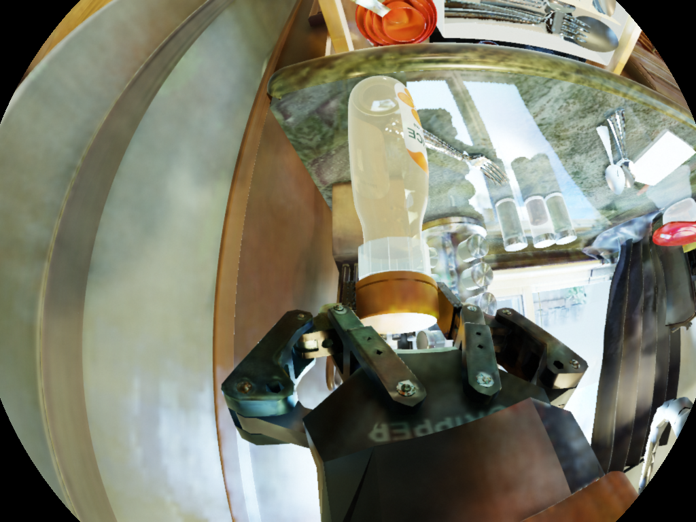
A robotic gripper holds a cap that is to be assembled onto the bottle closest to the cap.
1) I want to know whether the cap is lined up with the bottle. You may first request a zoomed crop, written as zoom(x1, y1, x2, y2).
zoom(320, 230, 460, 370)
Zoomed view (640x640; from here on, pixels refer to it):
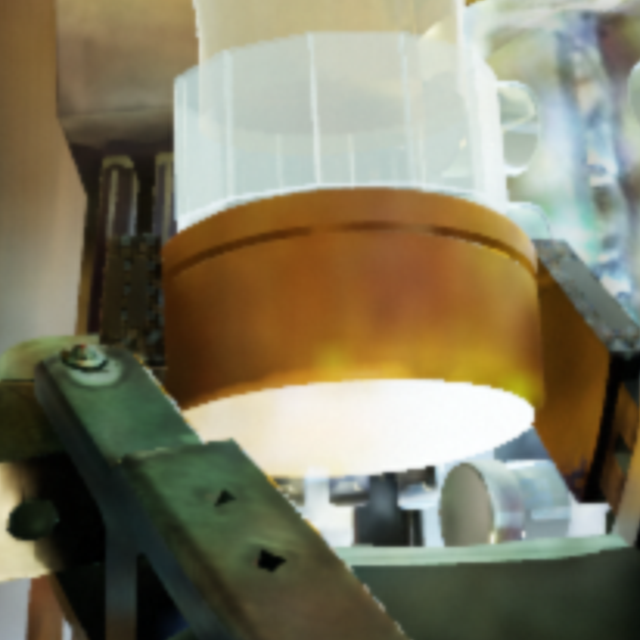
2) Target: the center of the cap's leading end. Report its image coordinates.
[341, 271]
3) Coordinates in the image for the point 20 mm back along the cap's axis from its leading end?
[348, 408]
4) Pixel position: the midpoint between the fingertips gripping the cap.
[332, 288]
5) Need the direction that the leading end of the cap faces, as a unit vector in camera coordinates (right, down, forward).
[0.03, -0.87, 0.49]
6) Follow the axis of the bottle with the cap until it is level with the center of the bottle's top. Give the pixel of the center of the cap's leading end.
[339, 221]
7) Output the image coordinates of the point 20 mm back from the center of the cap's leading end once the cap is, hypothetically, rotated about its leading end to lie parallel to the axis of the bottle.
[348, 414]
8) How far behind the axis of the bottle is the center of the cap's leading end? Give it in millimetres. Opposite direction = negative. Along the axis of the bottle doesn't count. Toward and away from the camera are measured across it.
-2.5
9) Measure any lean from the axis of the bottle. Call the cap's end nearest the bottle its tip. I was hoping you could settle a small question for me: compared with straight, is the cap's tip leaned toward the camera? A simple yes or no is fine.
No
